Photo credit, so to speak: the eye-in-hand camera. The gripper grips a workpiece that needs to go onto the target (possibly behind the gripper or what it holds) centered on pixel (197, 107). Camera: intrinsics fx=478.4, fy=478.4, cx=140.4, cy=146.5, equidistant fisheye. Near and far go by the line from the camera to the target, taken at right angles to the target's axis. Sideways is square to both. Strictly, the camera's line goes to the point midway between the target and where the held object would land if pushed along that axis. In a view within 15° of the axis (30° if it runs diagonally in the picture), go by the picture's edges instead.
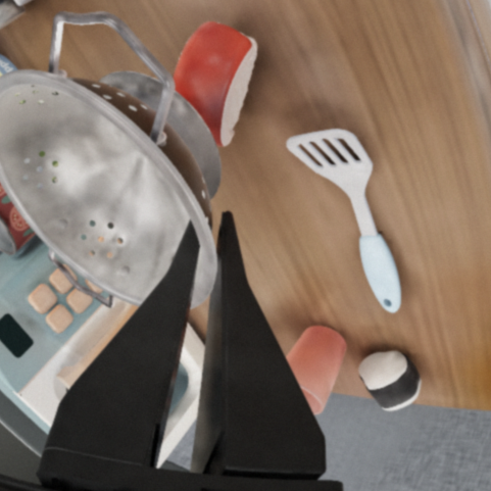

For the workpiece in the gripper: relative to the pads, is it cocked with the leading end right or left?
Right
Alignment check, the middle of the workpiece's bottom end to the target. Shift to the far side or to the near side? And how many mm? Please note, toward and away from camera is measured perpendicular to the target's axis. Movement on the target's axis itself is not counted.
Far side, 4.6 mm
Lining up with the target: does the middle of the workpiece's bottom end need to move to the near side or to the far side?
Far side
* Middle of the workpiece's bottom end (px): [150, 144]
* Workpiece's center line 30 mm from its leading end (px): [98, 193]
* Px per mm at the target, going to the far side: 1.7
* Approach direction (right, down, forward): [0.59, -0.55, 0.59]
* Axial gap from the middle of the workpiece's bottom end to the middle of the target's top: 35.1 mm
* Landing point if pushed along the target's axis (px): [199, 98]
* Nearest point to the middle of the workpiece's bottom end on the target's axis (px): [149, 154]
